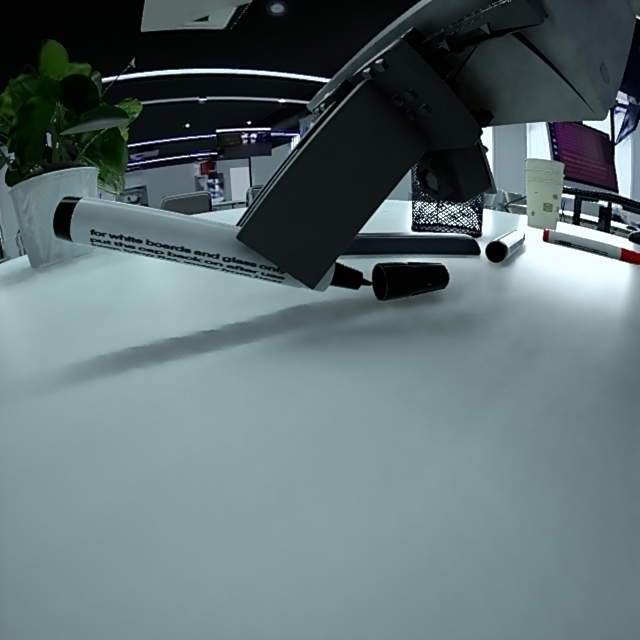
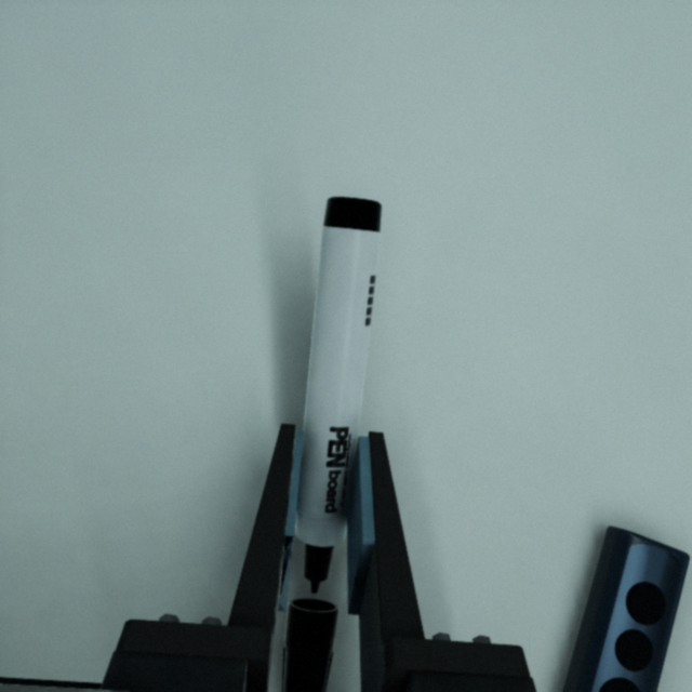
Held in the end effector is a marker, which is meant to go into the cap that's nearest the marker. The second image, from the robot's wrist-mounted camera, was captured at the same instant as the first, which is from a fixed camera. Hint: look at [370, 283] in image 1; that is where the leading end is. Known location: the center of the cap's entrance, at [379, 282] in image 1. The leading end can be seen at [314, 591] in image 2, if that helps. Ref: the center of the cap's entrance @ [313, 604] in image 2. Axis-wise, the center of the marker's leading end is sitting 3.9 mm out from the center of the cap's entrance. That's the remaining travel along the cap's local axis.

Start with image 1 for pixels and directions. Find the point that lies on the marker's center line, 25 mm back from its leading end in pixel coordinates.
[313, 268]

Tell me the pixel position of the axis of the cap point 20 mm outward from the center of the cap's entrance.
[332, 287]

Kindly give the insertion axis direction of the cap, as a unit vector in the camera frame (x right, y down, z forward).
[0.97, -0.14, 0.22]

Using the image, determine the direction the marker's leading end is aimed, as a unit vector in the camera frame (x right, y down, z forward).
[0.91, 0.17, 0.38]

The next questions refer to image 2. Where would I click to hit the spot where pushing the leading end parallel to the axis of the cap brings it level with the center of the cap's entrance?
[312, 604]

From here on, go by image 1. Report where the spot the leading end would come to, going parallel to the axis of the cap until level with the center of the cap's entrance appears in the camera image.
[379, 282]

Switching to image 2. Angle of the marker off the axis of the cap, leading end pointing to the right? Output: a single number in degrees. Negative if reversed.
0.7

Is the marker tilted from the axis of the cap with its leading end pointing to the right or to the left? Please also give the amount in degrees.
0.7 degrees right

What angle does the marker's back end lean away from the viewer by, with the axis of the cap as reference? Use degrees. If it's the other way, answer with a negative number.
-20.3

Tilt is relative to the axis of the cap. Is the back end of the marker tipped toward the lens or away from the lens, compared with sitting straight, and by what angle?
Toward the lens, 20.3°

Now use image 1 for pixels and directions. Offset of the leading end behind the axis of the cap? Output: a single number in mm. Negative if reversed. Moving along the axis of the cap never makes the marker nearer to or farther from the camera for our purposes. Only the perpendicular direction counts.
-0.3
